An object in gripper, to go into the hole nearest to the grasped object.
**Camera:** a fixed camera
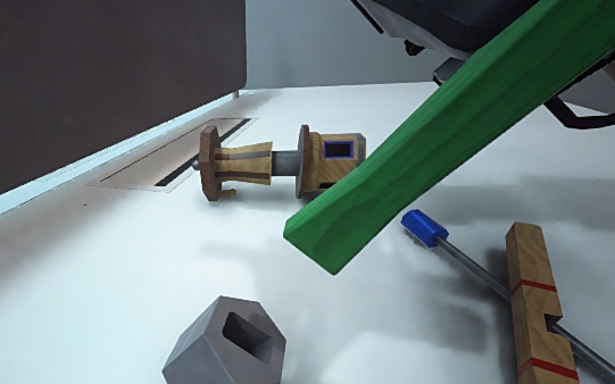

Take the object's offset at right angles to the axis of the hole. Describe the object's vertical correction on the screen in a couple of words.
Move it down
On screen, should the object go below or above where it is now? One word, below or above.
below
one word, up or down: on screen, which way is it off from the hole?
up
